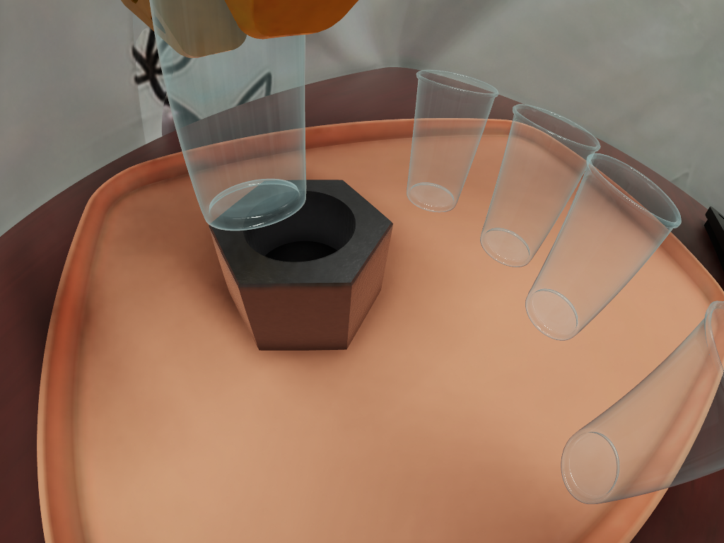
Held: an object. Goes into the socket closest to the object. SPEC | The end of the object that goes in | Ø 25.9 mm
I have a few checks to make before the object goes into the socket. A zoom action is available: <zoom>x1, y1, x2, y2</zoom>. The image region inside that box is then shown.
<zoom>20, 0, 470, 450</zoom>
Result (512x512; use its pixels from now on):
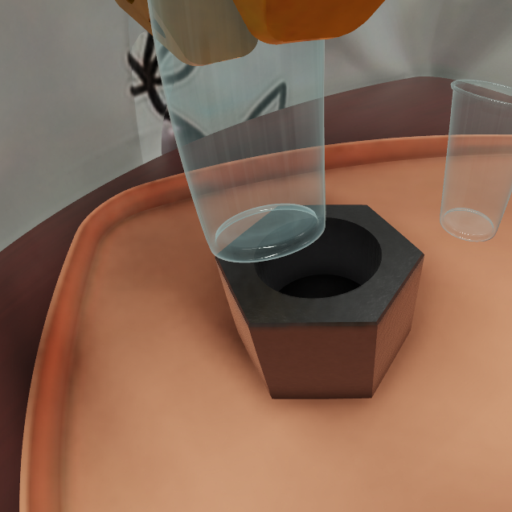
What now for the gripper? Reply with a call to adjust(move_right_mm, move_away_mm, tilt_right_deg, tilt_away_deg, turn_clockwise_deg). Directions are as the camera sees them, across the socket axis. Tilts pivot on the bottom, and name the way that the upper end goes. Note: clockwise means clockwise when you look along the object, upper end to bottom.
adjust(10.1, 4.8, 3, -9, 0)
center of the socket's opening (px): [317, 252]
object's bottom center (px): [266, 231]
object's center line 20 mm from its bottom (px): [250, 131]
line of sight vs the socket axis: 52°
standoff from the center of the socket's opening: 10.5 mm
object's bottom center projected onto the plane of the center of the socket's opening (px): [273, 271]
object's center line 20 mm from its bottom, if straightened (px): [254, 135]
